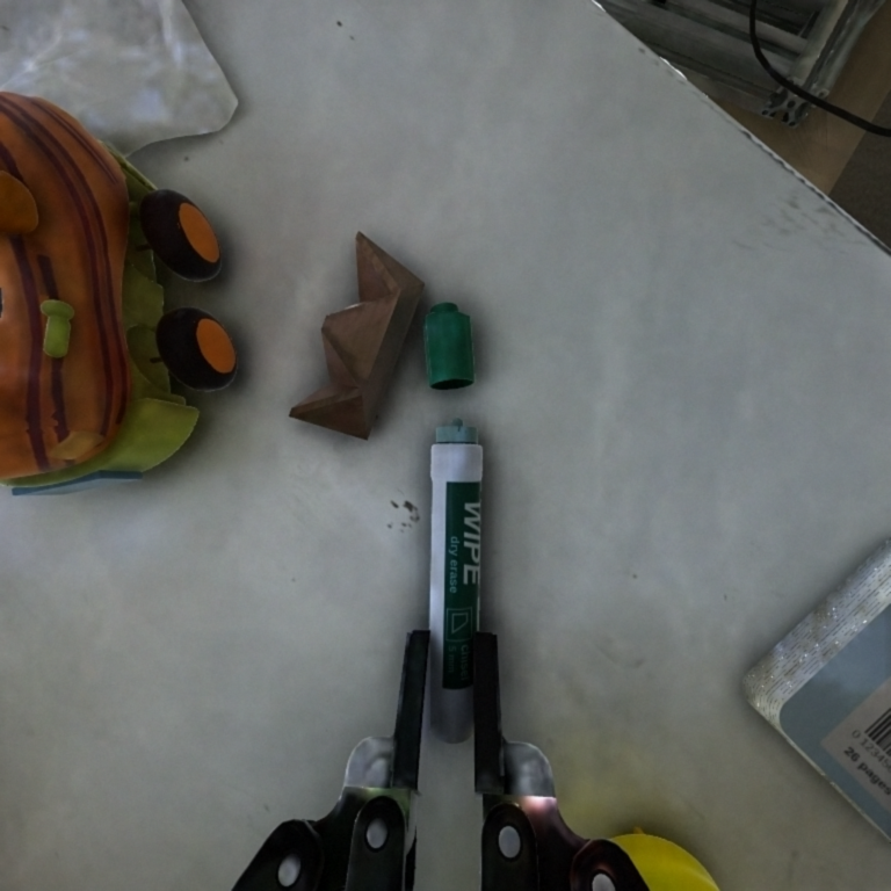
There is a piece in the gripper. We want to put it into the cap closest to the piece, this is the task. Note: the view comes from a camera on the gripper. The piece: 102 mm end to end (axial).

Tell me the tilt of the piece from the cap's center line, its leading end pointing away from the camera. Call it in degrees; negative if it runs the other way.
0
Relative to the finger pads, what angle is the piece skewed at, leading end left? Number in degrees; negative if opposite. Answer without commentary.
-1
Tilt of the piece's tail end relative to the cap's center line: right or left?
left
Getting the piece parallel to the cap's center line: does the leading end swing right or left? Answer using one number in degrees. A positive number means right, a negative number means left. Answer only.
-7
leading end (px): [457, 417]
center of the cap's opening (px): [451, 384]
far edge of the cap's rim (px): [452, 389]
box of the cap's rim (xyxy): [430, 379, 472, 389]
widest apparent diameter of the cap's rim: 42 px
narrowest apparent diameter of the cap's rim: 10 px
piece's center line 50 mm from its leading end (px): [455, 566]
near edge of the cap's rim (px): [451, 379]
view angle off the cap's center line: 77 degrees
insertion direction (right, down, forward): [-0.10, -0.99, 0.06]
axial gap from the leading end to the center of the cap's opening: 12 mm
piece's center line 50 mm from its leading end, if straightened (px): [472, 565]
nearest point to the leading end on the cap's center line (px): [455, 418]
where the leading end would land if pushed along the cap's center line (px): [454, 383]
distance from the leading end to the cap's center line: 2 mm
